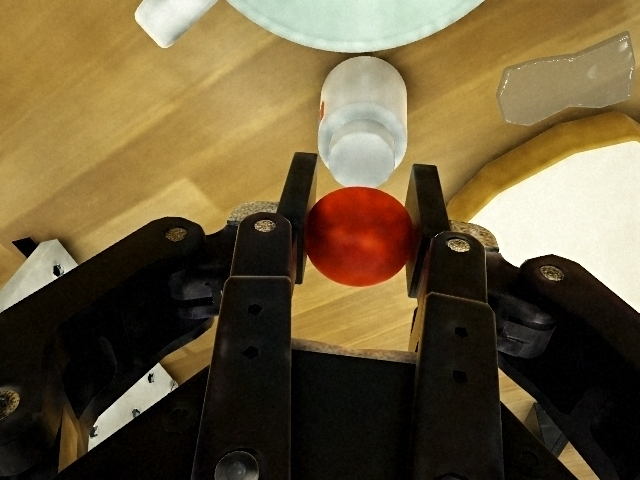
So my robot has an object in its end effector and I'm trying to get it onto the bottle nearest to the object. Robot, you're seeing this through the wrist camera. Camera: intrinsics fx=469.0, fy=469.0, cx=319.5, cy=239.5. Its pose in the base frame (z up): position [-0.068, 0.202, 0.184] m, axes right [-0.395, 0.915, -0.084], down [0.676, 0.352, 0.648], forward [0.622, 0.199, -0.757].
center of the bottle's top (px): (361, 163)
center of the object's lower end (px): (358, 231)
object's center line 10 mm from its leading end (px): (357, 254)
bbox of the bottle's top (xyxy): [327, 132, 395, 191]
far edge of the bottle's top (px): (360, 191)
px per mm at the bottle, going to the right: 3.1
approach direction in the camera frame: [0.08, -0.65, 0.76]
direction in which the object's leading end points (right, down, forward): [0.10, -0.61, 0.79]
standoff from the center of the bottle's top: 31.7 mm
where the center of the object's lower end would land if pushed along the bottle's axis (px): (360, 170)
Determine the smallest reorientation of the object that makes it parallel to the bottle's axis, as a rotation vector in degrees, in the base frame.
[-2, 2, 0]
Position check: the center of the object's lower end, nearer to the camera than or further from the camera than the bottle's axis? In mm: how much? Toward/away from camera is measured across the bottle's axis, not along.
further, 2.6 mm
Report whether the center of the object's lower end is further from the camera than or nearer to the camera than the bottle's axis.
further
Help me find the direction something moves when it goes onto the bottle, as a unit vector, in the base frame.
[0.00, 0.00, -1.00]
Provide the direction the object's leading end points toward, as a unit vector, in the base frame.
[0.04, 0.03, -1.00]
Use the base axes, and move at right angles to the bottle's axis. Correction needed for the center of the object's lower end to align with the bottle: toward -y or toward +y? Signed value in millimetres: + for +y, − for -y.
-1.0
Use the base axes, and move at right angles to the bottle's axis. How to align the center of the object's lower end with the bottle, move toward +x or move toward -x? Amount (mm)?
-x, 2.4 mm
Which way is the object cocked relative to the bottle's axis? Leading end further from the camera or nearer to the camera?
further
